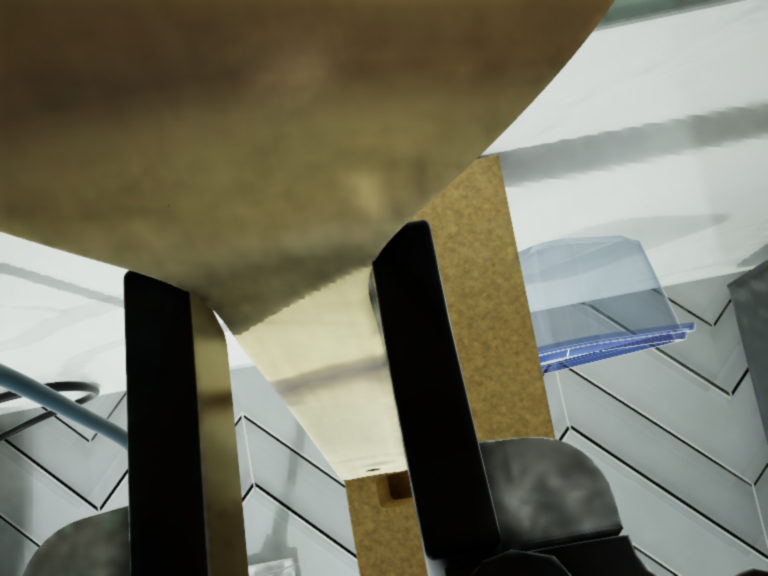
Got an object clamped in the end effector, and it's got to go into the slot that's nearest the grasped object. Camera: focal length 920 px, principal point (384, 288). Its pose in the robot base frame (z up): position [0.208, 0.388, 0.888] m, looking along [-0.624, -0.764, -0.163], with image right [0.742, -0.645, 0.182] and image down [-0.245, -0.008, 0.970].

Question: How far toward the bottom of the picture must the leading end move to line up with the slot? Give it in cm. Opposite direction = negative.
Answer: 0.9
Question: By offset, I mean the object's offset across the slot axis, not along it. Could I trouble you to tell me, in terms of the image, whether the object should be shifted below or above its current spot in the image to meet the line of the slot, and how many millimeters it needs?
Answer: Below, 9 mm
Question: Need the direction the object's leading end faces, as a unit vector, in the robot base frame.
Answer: [-0.64, -0.76, 0.15]
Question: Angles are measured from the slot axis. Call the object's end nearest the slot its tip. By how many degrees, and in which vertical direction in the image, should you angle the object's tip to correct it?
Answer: 10° up
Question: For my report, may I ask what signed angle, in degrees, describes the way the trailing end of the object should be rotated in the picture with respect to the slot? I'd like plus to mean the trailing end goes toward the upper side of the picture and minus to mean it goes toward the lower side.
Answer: -10°
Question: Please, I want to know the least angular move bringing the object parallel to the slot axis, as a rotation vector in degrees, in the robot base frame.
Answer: [7, -5, 6]
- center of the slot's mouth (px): (412, 486)
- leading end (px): (373, 462)
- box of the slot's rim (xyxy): [376, 467, 450, 507]
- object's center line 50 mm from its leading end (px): (363, 437)
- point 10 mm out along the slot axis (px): (410, 488)
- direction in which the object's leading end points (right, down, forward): [0.04, 0.31, 0.95]
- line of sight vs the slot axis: 6 degrees
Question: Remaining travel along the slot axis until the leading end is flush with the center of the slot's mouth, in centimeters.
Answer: Unclear when looking along the axis: roughly 2.3 to 5.7 cm. A look from the side would settle it.
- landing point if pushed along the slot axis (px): (384, 459)
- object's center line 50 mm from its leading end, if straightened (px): (350, 470)
